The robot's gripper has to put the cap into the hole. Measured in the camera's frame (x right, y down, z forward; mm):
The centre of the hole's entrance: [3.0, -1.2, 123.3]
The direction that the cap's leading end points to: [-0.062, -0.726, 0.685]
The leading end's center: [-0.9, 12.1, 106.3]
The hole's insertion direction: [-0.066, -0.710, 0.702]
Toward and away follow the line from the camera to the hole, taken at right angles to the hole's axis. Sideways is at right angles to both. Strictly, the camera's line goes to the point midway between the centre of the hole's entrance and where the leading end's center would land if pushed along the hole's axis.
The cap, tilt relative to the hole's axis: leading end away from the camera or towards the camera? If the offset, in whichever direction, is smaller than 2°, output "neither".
neither
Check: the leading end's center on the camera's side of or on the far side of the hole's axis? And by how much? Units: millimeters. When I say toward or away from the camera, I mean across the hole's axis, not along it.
3.1 mm to the camera's side
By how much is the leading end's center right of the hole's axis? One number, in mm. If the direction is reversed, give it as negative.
-5.2
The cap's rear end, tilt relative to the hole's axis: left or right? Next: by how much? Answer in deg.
0°
